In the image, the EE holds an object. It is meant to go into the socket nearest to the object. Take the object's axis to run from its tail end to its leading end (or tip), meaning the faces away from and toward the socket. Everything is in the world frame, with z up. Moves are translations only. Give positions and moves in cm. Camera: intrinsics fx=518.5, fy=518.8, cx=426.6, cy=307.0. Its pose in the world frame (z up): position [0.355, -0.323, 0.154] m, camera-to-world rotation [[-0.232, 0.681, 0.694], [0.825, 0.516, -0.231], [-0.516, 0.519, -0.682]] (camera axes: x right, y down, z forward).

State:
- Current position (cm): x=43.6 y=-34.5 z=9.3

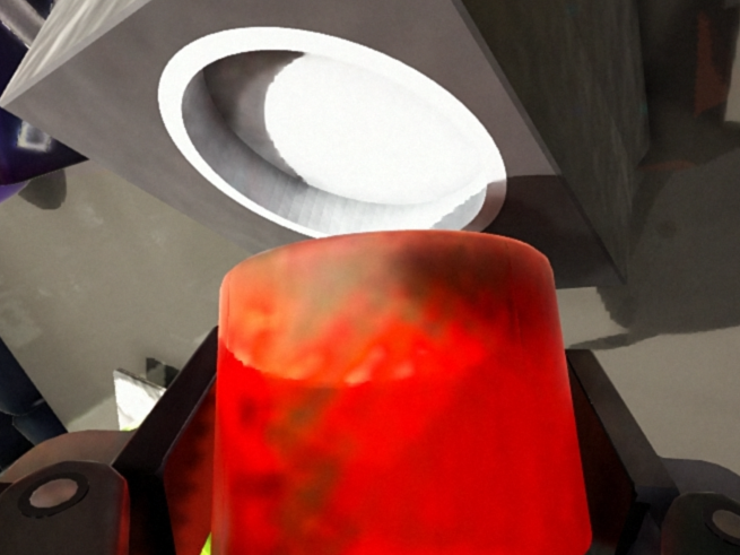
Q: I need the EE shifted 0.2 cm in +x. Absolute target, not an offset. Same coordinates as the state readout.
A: x=43.8 y=-34.5 z=9.3
